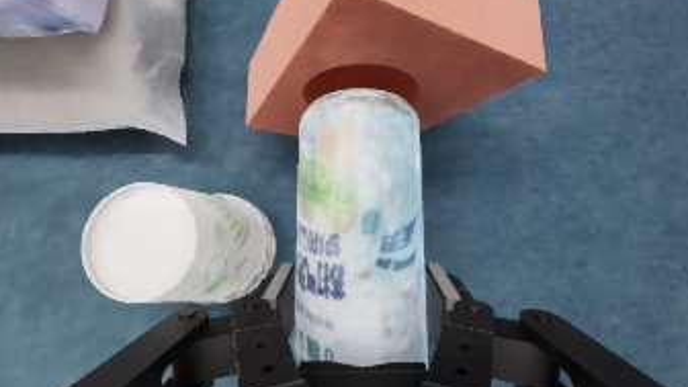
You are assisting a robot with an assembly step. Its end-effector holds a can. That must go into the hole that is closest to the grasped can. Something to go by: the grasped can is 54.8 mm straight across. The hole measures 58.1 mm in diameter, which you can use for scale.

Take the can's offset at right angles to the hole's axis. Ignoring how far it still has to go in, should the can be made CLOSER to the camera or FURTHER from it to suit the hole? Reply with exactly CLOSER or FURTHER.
FURTHER
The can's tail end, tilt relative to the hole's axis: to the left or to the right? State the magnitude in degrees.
0°
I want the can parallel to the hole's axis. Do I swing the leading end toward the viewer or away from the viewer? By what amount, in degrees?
0°
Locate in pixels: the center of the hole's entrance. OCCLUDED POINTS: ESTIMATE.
(360, 96)
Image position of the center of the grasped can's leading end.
(358, 113)
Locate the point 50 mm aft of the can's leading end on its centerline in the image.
(359, 219)
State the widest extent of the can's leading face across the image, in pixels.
105 px
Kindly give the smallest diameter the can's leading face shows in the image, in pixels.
44 px
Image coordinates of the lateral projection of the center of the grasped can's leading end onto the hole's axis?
(360, 120)
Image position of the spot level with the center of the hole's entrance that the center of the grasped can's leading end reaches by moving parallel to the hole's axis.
(358, 88)
